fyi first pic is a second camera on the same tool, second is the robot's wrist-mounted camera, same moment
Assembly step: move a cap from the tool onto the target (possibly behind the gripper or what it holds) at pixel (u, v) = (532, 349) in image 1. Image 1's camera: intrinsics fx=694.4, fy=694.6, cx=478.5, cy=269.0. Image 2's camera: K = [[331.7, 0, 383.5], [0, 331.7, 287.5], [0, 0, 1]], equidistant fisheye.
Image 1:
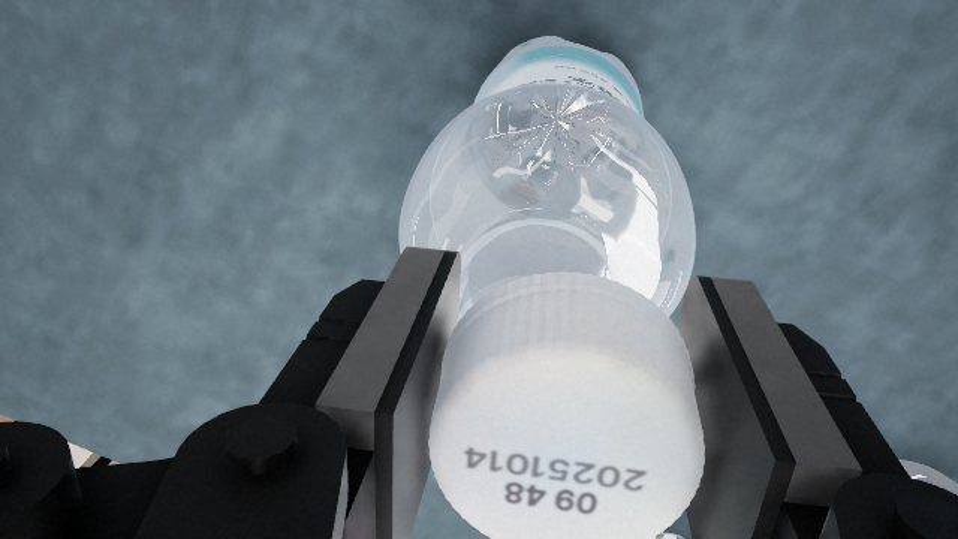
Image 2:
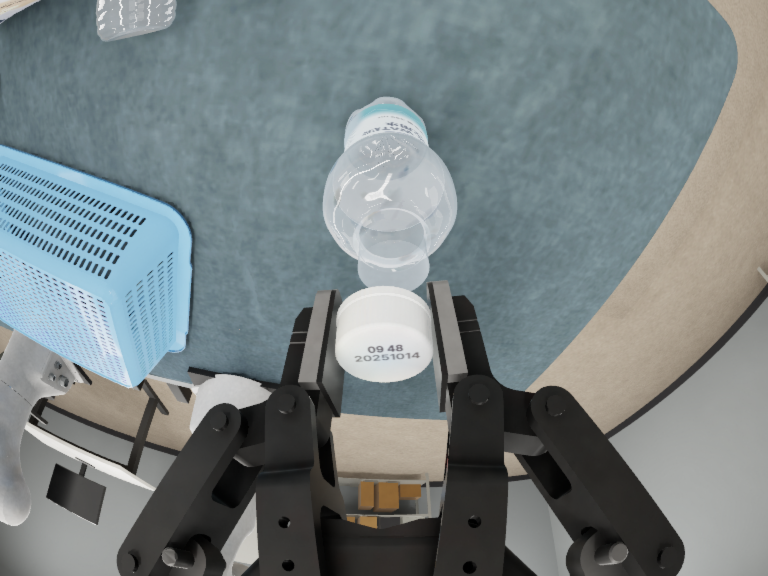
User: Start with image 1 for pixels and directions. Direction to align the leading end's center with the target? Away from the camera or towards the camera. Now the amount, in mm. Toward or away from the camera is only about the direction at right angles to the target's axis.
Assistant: 6.3 mm away
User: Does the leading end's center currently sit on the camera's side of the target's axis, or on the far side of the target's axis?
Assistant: camera's side
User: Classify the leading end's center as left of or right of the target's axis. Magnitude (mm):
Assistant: 4.6 mm right
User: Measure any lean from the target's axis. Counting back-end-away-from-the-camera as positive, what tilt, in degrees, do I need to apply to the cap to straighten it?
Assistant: -2 degrees
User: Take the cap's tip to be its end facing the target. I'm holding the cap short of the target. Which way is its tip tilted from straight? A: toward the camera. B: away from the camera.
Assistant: A
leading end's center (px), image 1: [564, 381]
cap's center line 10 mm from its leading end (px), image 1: [563, 434]
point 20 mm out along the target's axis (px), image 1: [523, 433]
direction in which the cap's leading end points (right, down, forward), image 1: [0.12, -0.44, 0.89]
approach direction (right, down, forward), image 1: [0.12, -0.41, 0.90]
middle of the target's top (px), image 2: [393, 269]
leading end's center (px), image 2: [384, 320]
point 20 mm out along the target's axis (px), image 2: [396, 312]
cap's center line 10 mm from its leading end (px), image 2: [384, 345]
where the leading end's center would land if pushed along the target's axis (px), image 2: [383, 284]
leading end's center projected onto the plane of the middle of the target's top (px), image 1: [566, 315]
